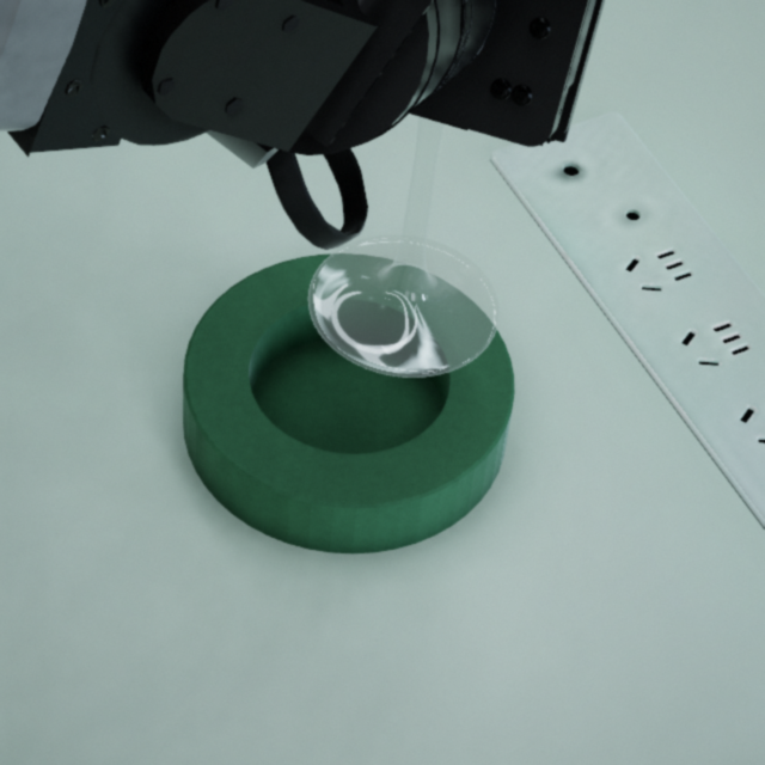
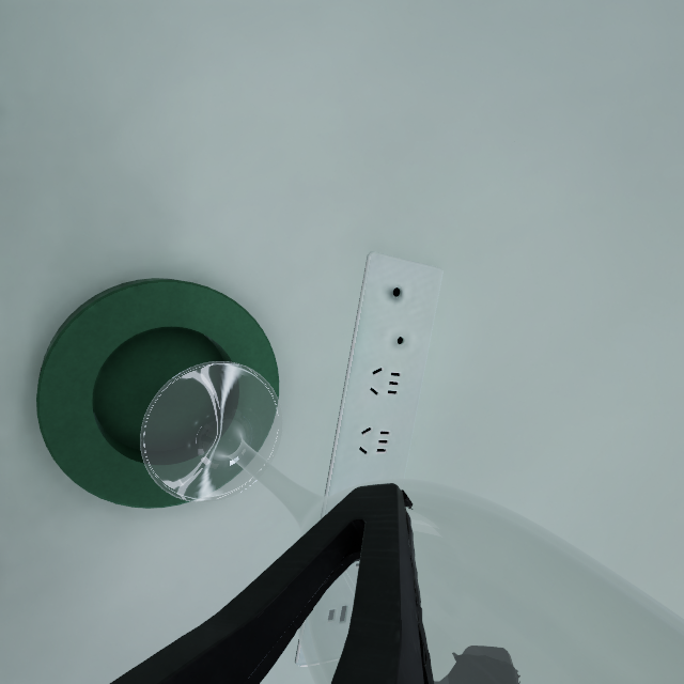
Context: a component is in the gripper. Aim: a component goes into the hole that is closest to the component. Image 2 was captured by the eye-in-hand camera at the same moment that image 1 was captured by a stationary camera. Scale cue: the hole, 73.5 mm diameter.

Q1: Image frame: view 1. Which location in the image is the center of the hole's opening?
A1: [349, 374]
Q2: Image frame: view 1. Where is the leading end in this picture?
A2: [403, 307]
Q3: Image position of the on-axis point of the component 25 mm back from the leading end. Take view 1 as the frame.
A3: [411, 257]
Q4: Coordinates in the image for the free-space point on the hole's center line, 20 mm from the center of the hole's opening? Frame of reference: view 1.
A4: [353, 338]
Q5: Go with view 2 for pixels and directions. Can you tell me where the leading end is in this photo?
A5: [215, 431]
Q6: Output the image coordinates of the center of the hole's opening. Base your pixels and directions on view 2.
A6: [170, 396]
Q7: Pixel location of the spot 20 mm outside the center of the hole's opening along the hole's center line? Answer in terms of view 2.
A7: [177, 406]
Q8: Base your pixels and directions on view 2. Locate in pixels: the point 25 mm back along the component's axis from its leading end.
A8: [232, 446]
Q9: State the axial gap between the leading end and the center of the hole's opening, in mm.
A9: 37.0 mm
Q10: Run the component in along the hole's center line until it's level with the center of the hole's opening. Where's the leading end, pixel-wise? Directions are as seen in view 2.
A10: [197, 411]
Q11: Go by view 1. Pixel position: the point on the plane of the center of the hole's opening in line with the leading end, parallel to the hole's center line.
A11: [395, 374]
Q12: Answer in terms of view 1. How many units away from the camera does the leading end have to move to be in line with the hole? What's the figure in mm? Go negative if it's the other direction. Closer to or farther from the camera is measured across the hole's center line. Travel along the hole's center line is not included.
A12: -2.0
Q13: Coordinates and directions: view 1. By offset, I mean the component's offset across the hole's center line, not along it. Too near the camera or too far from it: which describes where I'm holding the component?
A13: Too far from it.
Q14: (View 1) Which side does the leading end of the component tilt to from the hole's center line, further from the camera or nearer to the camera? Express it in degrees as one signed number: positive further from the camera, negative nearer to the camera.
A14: -3
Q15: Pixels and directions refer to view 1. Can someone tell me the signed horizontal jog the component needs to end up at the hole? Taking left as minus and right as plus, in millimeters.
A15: -16.7 mm
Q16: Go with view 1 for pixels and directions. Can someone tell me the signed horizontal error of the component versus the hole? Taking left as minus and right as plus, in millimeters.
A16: +16.7 mm
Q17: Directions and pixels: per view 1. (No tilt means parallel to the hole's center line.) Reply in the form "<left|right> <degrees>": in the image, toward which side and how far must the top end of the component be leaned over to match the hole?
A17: left 2
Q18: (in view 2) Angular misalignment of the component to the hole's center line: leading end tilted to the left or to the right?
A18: Left
